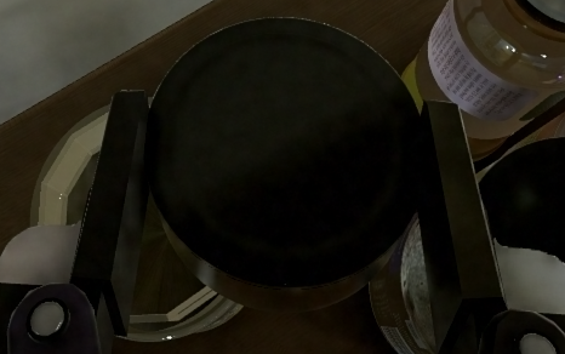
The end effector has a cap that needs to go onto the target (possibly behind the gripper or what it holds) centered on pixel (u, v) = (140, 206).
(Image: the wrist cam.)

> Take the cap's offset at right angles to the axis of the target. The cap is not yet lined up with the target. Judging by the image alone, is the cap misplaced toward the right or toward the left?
Toward the right
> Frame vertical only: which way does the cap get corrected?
Toward the bottom
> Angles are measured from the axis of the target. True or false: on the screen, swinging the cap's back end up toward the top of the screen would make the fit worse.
True
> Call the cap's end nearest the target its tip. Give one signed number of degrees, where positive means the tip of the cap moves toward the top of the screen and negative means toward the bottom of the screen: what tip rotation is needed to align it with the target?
10
